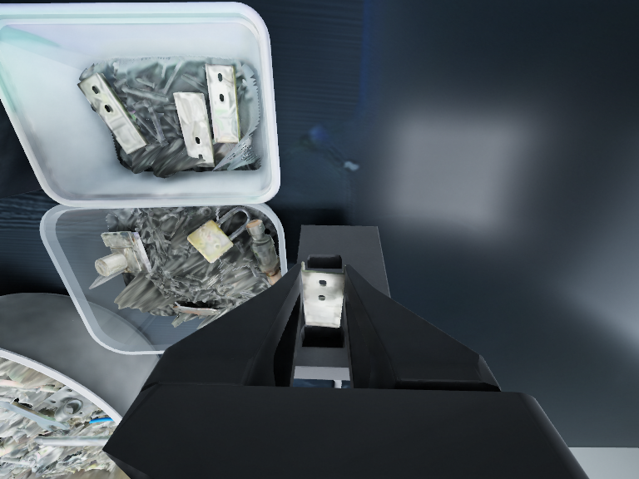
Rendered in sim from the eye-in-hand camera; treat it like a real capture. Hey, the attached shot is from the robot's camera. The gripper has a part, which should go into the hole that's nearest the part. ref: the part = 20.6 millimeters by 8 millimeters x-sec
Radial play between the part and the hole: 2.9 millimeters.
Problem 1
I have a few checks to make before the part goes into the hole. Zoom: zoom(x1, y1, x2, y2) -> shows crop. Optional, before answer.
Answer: zoom(240, 230, 380, 370)
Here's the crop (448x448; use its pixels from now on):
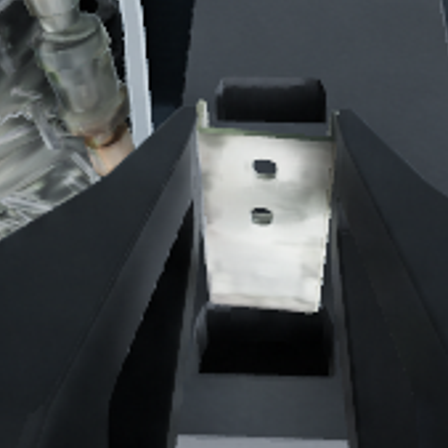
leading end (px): (265, 289)
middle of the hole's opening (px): (263, 337)
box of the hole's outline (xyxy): [191, 301, 335, 377]
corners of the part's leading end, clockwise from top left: (214, 265), (319, 274), (317, 313), (209, 303)
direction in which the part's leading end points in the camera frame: [0.00, 0.68, 0.73]
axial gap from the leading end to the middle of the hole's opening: 3 mm
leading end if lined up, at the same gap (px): (263, 331)
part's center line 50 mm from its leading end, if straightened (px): (265, 128)
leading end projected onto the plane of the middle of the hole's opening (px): (265, 295)
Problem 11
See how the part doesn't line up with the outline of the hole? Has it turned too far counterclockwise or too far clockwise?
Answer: clockwise
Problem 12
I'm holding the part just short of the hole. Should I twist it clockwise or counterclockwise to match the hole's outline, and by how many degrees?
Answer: Counterclockwise, 4 degrees.
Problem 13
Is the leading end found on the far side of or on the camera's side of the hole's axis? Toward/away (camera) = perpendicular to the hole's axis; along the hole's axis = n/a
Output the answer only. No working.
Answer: far side
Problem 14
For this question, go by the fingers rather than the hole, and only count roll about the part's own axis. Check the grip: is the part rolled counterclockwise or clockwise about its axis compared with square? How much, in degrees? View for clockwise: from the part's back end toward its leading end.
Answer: clockwise, 4°
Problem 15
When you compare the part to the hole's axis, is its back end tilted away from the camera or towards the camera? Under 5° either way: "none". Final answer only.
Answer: none
